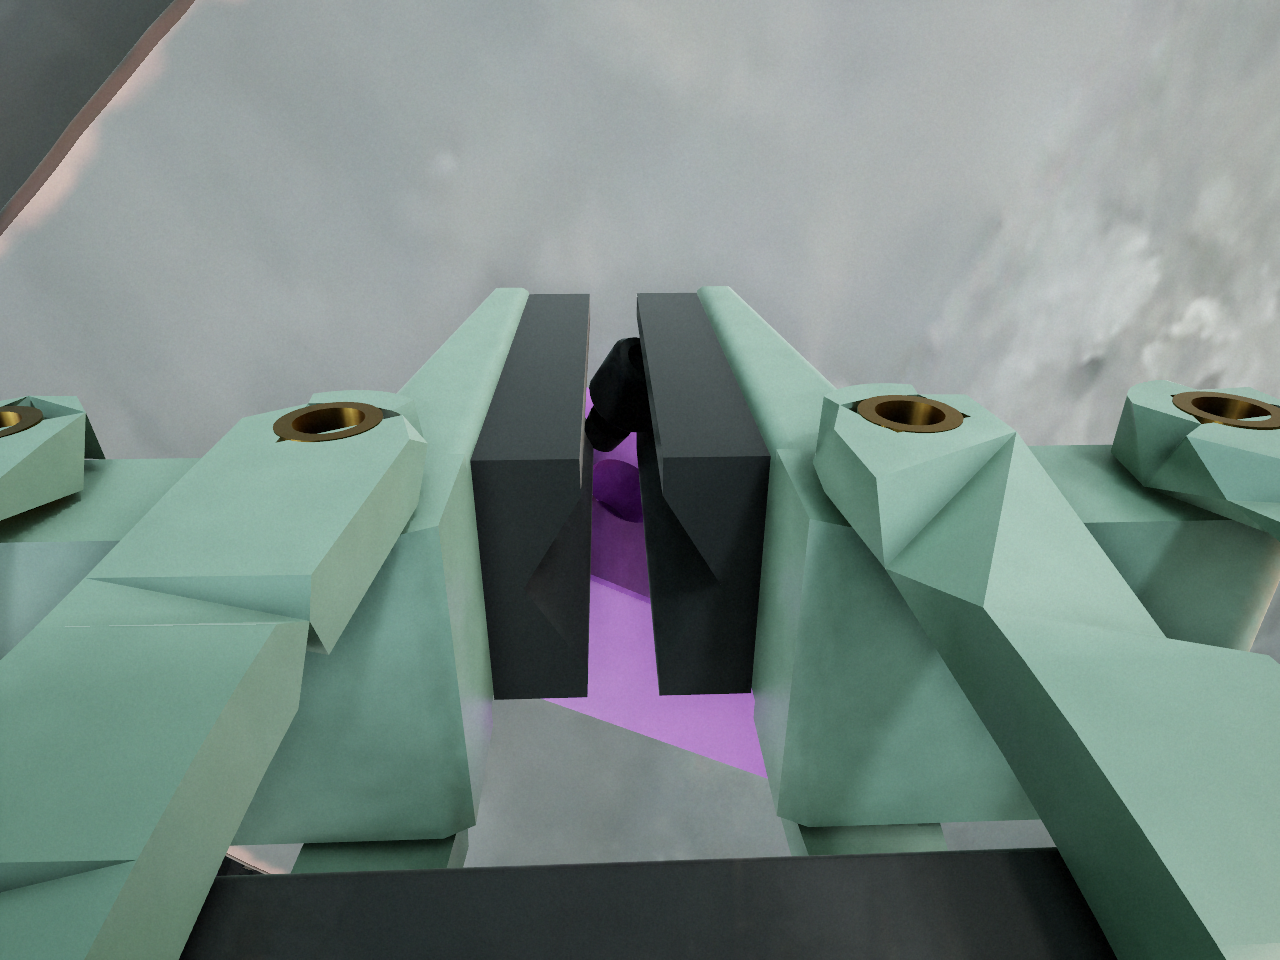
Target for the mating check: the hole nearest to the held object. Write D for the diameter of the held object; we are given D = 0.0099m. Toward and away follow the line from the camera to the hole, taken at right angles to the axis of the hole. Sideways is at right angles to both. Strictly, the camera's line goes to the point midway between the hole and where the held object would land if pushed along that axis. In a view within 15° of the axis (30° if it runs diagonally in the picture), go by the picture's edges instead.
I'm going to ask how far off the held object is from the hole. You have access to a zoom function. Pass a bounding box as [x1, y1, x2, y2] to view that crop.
[460, 330, 710, 580]
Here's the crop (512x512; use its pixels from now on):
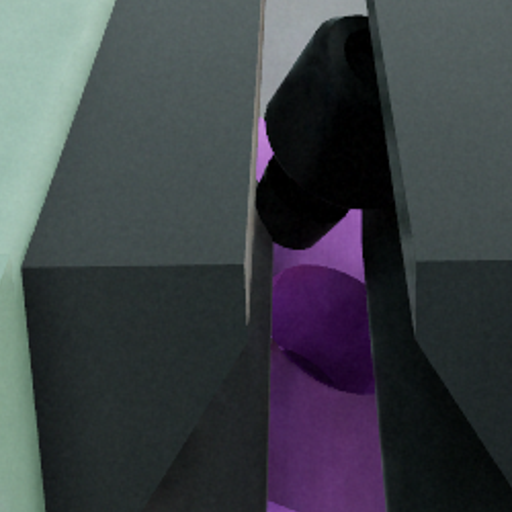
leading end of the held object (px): (282, 223)
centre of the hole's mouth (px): (338, 328)
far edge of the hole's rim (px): (365, 284)
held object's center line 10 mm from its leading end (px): (357, 118)
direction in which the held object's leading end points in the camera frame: [-0.49, 0.60, 0.63]
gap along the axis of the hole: 3.4 mm
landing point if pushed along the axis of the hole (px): (260, 256)
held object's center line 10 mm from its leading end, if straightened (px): (353, 114)

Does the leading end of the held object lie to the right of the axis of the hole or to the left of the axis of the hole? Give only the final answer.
left

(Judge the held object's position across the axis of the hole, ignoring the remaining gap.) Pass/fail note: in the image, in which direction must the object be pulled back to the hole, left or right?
Right

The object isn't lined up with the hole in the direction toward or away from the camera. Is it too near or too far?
Too far

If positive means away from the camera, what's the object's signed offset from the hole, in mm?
+1.5 mm

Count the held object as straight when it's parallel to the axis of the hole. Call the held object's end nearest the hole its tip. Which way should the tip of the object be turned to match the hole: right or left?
Right

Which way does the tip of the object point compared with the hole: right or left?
Left
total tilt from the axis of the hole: 2 deg
